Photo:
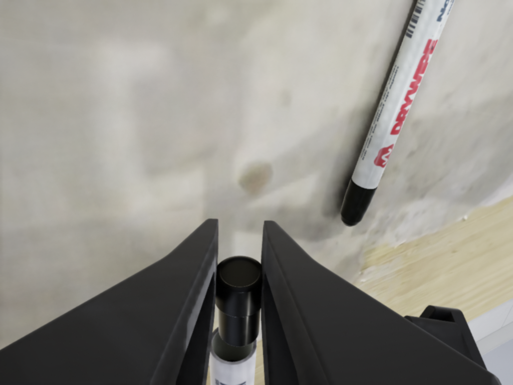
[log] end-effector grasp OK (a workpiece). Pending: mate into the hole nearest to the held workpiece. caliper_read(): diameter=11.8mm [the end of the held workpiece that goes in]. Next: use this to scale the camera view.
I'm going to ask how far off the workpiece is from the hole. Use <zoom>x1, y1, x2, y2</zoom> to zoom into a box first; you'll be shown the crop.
<zoom>170, 220, 330, 380</zoom>
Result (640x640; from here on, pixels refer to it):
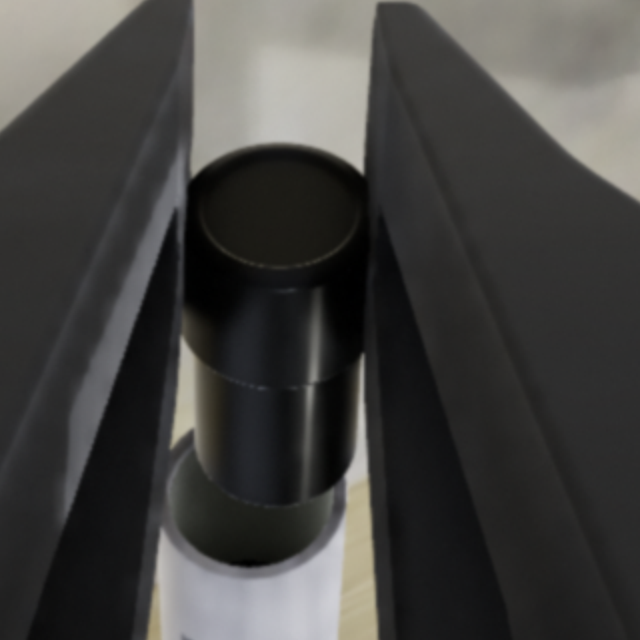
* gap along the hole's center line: 3.0 mm
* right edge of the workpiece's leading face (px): x=356, y=442
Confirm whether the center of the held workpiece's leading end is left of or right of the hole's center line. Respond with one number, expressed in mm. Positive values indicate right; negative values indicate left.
1.7
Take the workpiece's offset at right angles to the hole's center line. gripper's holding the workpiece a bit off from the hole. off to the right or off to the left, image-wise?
to the right
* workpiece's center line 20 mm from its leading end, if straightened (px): x=280, y=264
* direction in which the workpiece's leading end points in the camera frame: [-0.03, 0.82, 0.57]
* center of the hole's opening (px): x=251, y=489
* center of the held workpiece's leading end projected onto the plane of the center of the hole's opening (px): x=275, y=466
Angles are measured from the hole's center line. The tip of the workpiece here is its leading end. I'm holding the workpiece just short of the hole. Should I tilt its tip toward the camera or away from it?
Away from the camera.
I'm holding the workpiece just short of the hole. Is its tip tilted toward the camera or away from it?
Toward the camera.
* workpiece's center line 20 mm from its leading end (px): x=279, y=249
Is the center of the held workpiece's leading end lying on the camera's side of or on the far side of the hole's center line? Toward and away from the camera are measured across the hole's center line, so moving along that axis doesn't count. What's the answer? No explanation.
far side
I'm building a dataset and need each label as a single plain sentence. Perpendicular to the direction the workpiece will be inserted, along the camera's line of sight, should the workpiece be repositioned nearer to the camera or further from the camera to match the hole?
It should be repositioned nearer to the camera.
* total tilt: 4°
